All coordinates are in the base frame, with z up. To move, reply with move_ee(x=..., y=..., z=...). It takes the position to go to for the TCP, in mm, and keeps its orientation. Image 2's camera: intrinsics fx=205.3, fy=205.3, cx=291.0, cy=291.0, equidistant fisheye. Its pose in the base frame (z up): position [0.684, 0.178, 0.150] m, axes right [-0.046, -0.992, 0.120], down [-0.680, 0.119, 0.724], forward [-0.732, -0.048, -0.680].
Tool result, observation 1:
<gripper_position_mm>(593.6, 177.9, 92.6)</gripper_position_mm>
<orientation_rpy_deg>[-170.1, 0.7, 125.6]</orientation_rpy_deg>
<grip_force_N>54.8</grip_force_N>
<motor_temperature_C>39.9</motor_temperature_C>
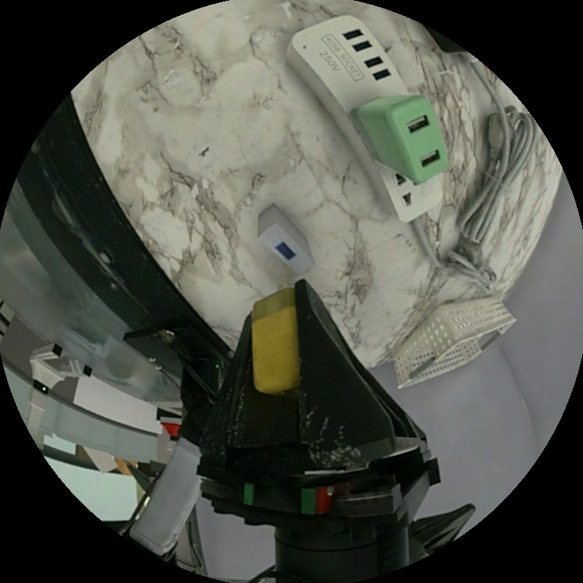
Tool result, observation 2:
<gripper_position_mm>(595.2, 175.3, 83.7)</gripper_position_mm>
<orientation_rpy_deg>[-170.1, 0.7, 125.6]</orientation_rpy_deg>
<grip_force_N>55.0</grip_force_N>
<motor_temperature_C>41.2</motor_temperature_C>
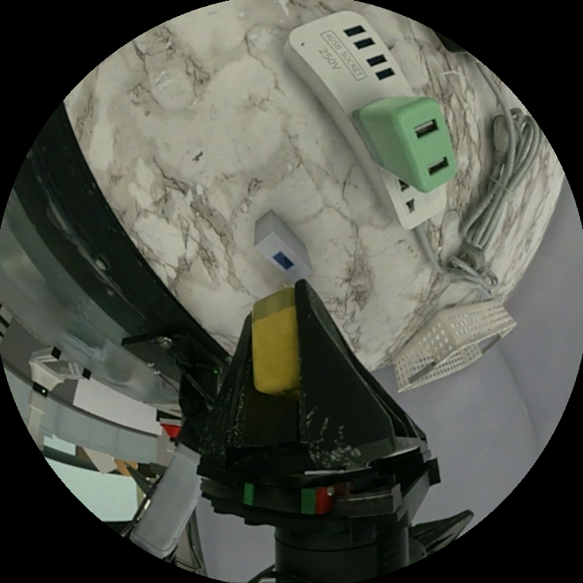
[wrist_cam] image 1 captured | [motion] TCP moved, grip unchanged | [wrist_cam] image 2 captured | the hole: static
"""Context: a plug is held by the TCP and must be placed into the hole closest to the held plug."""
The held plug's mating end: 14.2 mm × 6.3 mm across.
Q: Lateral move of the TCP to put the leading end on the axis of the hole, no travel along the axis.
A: move_ee(x=597.1, y=174.7, z=83.7)
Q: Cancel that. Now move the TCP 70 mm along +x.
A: move_ee(x=665.2, y=175.3, z=83.7)
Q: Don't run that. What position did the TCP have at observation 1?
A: (593.6, 177.9, 92.6)
